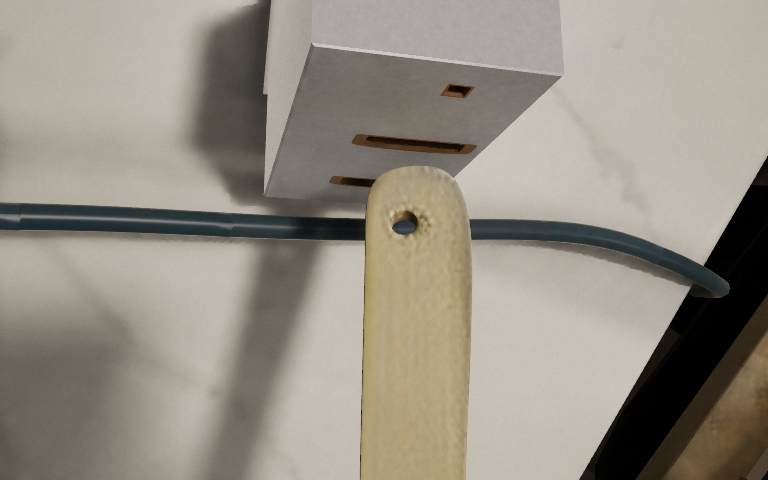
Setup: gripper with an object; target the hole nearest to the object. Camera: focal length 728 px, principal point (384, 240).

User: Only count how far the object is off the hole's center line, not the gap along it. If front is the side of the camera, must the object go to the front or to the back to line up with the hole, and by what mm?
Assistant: To the back, 2.5 mm.
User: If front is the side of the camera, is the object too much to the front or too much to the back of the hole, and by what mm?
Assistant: Too much to the front, 2.5 mm.
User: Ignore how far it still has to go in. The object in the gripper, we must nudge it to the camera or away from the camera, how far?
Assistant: Away from the camera, 2.5 mm.
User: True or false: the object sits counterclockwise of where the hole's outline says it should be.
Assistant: True.
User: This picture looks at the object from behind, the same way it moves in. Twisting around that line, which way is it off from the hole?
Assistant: Counterclockwise.
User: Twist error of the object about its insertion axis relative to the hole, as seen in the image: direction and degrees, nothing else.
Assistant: counterclockwise 16.2°
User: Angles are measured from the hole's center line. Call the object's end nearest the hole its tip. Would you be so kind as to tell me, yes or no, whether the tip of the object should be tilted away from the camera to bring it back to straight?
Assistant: No
